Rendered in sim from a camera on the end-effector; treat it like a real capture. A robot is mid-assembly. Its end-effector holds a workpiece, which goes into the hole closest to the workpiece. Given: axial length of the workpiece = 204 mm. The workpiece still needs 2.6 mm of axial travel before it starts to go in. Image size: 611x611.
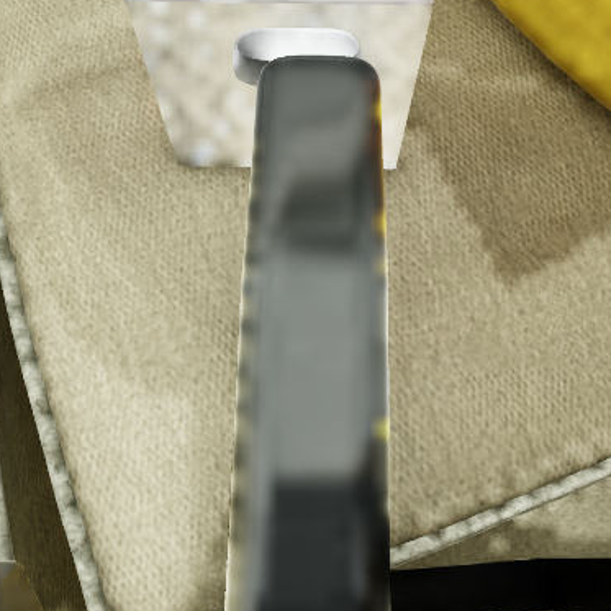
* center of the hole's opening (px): (296, 60)
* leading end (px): (319, 72)
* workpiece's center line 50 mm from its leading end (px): (316, 206)
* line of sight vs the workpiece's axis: 48°
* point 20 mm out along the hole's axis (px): (295, 106)
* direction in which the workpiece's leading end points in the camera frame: [0.02, -0.99, 0.15]
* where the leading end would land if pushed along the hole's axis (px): (319, 66)
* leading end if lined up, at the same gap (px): (296, 66)

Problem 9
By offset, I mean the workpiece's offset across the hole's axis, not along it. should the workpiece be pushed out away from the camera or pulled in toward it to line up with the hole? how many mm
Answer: pulled in toward the camera, 2.0 mm

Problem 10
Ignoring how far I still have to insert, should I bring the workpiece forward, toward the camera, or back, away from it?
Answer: I should bring it forward.

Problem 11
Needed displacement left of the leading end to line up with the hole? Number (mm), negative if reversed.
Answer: 7.9

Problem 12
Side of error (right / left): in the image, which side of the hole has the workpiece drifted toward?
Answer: Right

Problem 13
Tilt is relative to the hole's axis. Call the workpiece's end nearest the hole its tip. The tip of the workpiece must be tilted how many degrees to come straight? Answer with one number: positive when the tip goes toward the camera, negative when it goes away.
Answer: -8°

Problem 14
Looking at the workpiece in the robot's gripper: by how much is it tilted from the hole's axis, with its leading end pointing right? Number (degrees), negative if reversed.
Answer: 0
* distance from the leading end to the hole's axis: 8.1 mm
